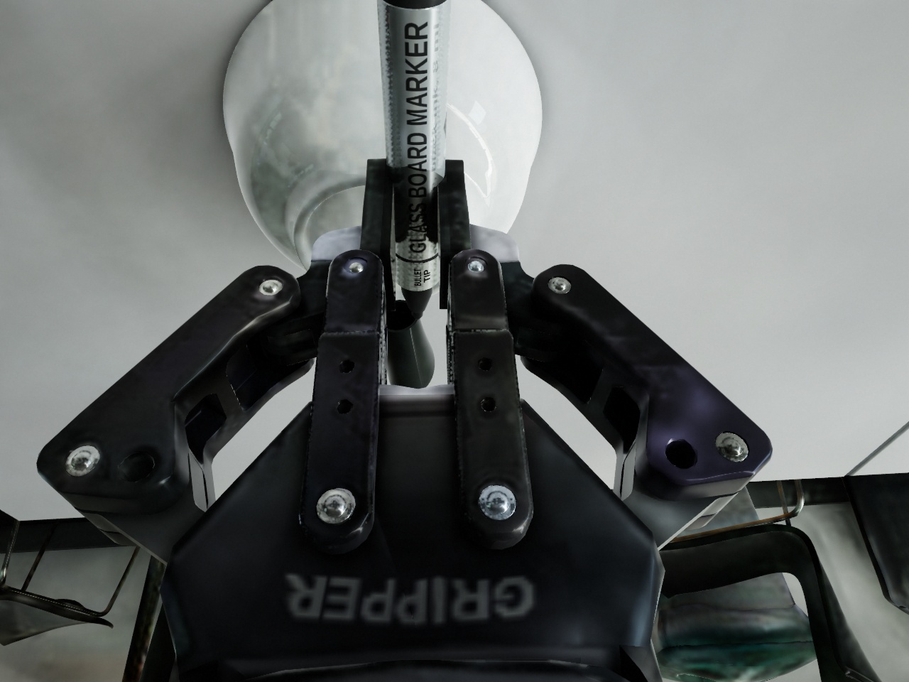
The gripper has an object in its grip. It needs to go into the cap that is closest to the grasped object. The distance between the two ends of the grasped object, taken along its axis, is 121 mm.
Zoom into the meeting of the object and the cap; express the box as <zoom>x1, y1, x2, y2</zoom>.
<zoom>360, 250, 510, 400</zoom>
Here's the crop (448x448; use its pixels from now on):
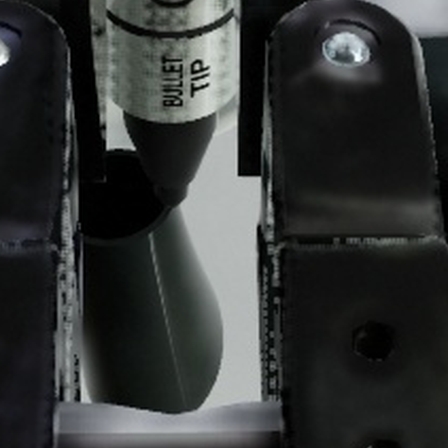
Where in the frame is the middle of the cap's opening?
[113, 196]
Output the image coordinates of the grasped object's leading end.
[171, 204]
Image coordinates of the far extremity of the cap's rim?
[105, 155]
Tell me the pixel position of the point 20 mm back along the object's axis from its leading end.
[170, 90]
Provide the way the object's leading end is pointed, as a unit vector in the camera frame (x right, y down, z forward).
[-0.04, 0.58, 0.81]
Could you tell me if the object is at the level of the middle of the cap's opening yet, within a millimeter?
No
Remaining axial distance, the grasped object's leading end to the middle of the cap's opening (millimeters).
7.0 mm
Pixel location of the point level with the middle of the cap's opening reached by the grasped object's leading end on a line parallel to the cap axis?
[178, 242]
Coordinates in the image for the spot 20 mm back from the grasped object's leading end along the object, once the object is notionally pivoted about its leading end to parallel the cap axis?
[151, 87]
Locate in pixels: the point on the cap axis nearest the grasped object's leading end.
[105, 158]
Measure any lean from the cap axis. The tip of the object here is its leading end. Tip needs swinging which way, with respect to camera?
Toward the camera.
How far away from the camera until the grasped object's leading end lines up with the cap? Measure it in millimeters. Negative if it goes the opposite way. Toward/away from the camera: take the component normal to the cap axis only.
9.1
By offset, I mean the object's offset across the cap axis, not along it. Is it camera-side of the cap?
Yes.
